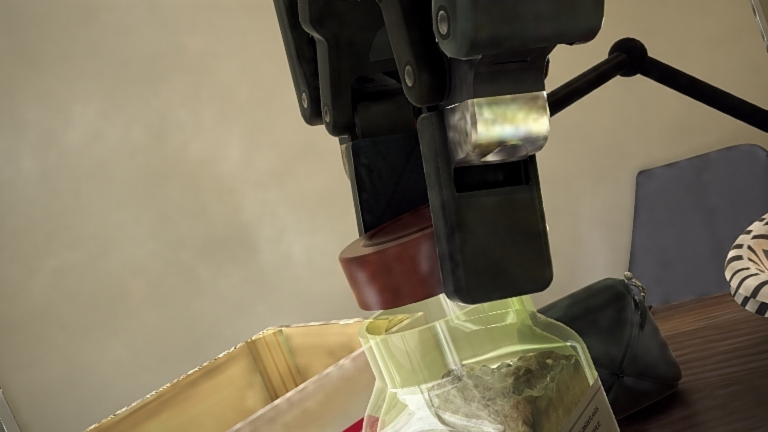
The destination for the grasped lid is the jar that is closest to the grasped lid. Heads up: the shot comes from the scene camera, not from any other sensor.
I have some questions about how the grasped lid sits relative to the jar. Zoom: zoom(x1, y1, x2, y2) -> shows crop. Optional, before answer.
zoom(270, 92, 610, 432)
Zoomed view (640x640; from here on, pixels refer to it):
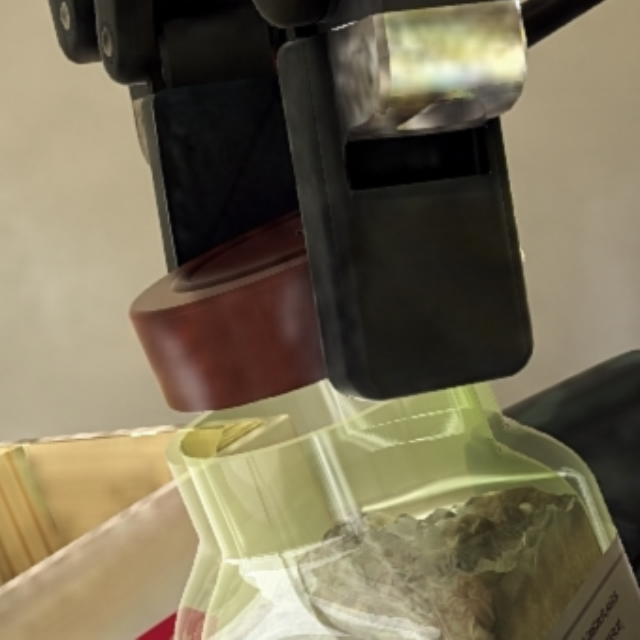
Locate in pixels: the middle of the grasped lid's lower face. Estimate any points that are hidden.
(343, 328)
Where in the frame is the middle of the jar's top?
(316, 392)
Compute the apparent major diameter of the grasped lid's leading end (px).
384 px
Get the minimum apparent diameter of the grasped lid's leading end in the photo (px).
75 px
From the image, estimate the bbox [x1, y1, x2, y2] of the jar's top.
[166, 324, 470, 465]
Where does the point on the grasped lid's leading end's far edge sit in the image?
(328, 297)
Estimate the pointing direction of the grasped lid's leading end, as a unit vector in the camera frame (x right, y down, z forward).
[0.39, 0.91, 0.12]
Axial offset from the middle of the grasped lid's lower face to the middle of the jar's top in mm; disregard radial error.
5 mm
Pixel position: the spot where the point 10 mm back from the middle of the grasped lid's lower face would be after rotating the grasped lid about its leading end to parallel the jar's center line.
(312, 250)
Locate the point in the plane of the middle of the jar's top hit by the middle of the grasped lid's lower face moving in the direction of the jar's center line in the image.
(360, 369)
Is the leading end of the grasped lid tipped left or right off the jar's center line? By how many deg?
right, 1°
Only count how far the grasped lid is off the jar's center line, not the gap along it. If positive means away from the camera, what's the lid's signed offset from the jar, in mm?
+2 mm
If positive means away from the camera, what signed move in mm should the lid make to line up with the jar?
-2 mm
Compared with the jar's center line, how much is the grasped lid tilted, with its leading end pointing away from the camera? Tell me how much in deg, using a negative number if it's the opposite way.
0
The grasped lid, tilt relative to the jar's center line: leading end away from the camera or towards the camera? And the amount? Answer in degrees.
0°
